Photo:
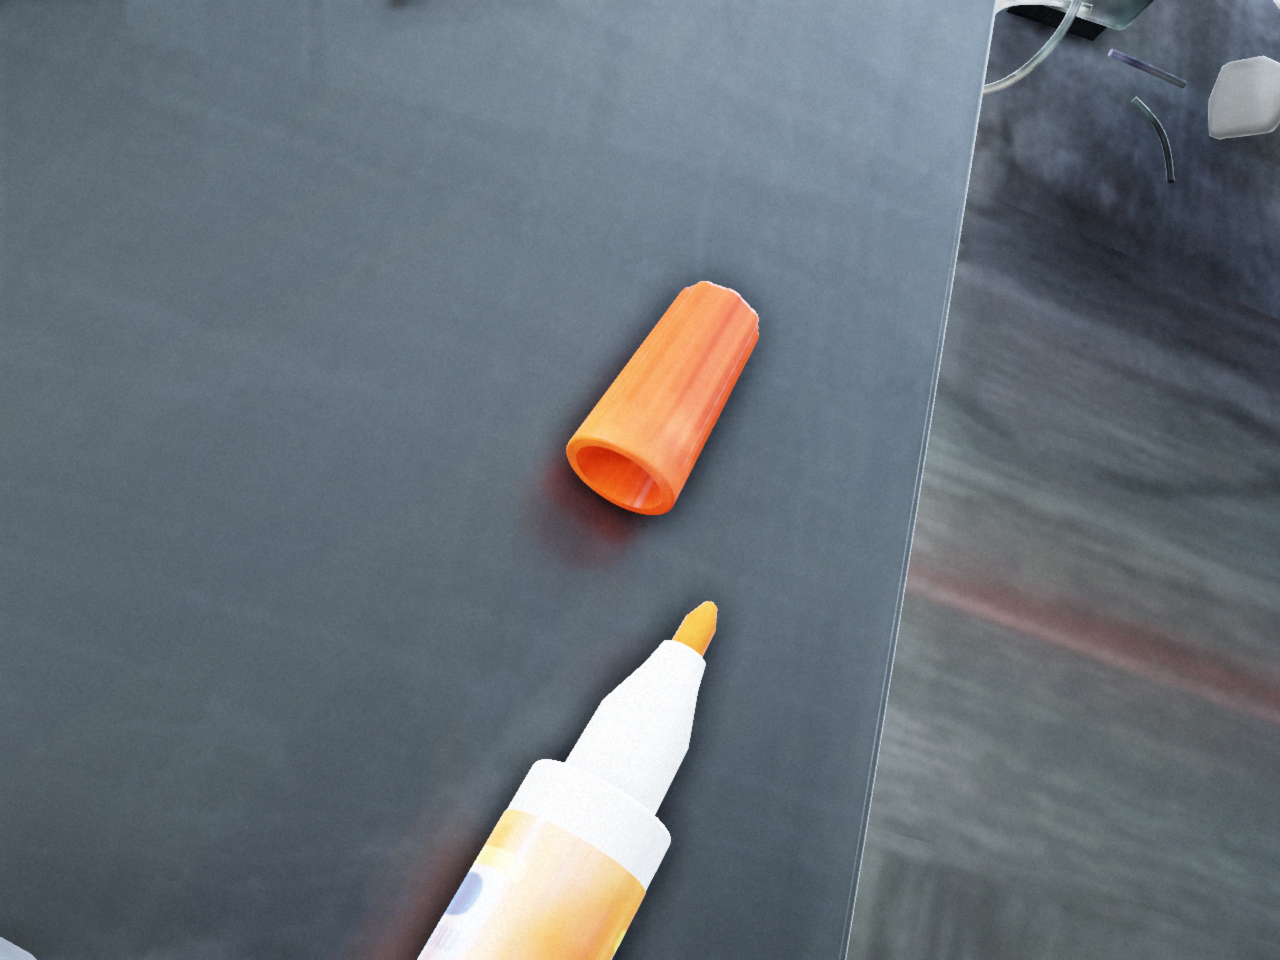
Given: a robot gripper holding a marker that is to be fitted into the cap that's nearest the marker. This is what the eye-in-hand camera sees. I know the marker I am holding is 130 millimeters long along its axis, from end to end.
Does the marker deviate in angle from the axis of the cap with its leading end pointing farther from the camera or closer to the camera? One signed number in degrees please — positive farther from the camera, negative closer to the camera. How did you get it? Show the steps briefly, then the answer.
If it were straight, the marker would be seen about 67° from end-on
It's seen about 66° from end-on
Its tail end leans 67 - 66 = 1° closer to the camera, so its leading end points farther from the camera
Answer: +1
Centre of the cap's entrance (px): (618, 477)
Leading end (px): (712, 602)
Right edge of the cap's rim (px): (660, 502)
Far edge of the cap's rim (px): (610, 496)
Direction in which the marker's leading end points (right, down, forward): [0.47, -0.76, 0.45]
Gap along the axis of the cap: 9.0 mm
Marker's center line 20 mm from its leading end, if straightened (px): (627, 759)
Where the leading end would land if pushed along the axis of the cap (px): (747, 537)
